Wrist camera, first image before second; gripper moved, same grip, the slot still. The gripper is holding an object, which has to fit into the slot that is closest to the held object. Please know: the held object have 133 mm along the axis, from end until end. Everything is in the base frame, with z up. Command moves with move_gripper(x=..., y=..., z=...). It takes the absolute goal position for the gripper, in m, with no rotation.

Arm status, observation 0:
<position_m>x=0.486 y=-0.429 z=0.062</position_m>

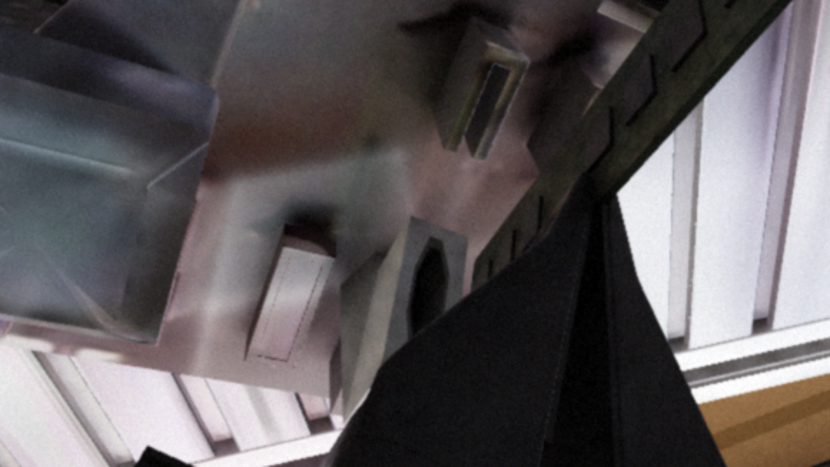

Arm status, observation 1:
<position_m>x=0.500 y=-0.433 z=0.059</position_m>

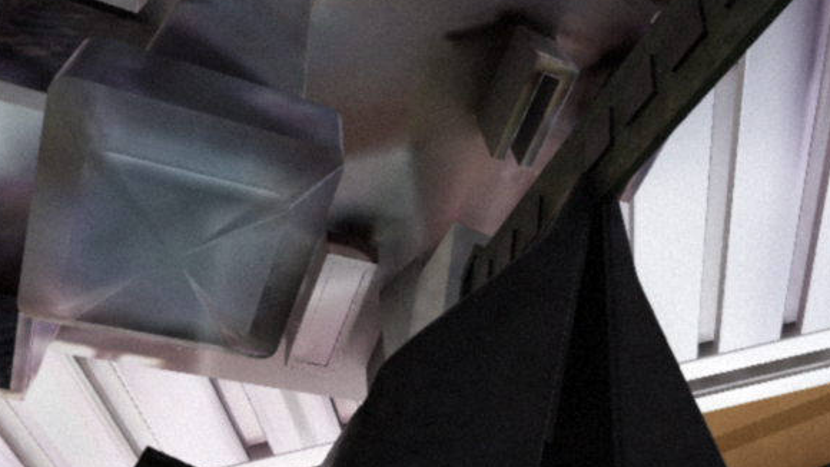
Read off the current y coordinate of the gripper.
-0.433 m
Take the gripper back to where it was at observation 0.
move_gripper(x=0.486, y=-0.429, z=0.062)
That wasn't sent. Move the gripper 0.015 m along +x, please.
move_gripper(x=0.515, y=-0.433, z=0.059)
